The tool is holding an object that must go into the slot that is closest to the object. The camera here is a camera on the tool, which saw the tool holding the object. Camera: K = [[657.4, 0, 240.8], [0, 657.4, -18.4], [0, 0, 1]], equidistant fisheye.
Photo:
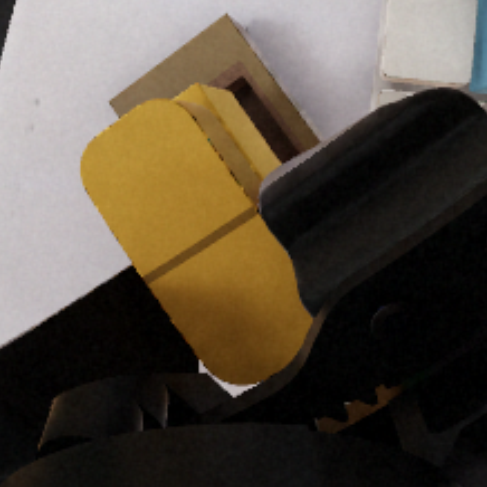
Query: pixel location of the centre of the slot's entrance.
(261, 187)
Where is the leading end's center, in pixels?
(249, 209)
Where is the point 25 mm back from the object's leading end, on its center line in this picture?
(231, 222)
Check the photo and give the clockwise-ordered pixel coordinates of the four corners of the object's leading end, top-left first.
(146, 148), (229, 89), (357, 268), (269, 324)
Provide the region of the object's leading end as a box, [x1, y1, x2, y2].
[146, 89, 357, 324]
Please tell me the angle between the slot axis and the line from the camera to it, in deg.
10.6
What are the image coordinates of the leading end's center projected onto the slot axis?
(250, 194)
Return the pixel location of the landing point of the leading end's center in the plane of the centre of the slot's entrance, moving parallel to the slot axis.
(260, 201)
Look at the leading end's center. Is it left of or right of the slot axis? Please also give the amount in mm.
0.4 mm left
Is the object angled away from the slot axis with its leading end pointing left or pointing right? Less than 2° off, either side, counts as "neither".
neither
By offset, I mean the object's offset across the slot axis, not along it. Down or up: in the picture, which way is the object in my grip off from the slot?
down
